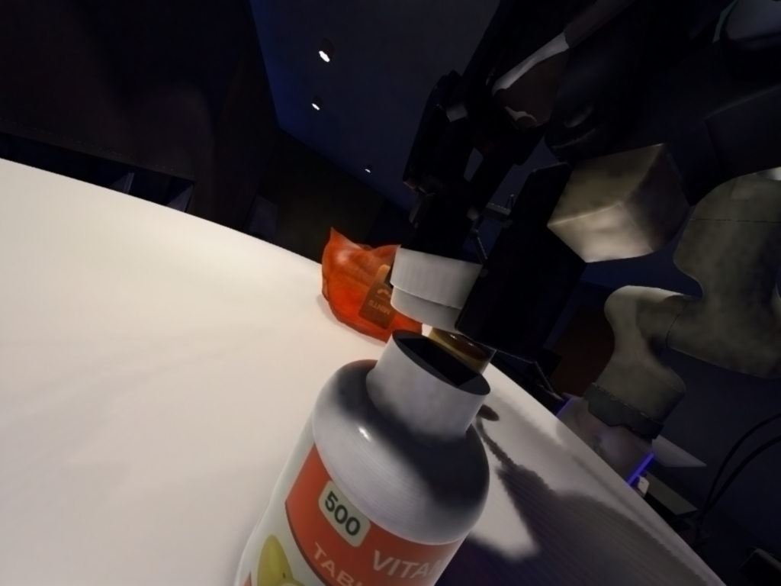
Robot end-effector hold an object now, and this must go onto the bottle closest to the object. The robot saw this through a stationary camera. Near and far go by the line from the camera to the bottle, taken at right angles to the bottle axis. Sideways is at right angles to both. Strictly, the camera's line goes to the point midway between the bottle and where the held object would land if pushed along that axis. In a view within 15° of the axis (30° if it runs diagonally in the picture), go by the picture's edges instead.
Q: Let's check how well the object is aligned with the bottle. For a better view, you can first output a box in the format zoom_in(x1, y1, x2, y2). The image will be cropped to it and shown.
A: zoom_in(330, 230, 540, 440)
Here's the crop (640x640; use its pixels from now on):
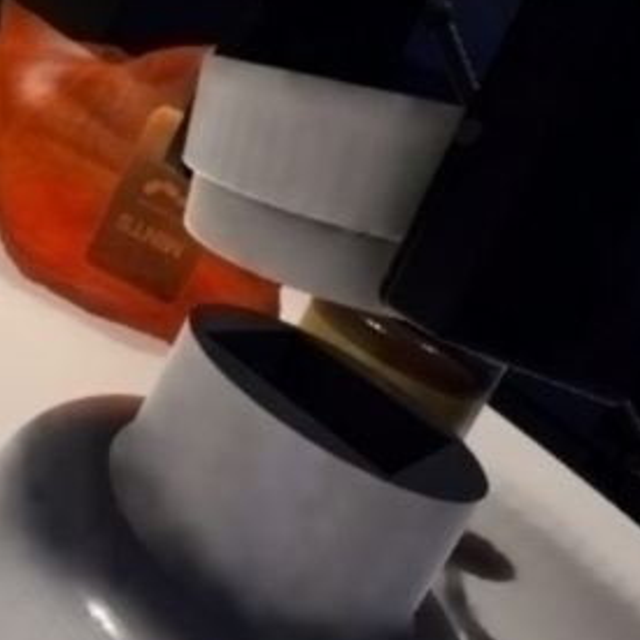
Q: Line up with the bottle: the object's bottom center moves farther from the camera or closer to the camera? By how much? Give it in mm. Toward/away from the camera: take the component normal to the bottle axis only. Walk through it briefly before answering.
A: Bottom at [354, 254], bottle at [332, 387]
Gap along the axis ≈ 12.3 mm
Pushed straight on, it lands at [299, 354]
Its miss has a component of 11.4 px farther from the camera
Scale that way ≈ 2.67 px/mm
Offset = 11.4 / 2.67 = 4.3 mm
=> 4.3 mm closer
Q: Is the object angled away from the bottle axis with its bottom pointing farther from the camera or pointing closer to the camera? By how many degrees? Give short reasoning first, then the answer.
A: If it were straight, the object would be seen about 84° from end-on
It's seen about 77° from end-on
Its back end leans 84 - 77 = 7° closer to the camera, so its bottom points farther from the camera
=> 7° farther
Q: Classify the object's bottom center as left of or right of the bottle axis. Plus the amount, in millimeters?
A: 4.4 mm left
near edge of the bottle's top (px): [310, 442]
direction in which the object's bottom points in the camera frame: [-0.20, 0.96, 0.20]
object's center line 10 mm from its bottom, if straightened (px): [400, 168]
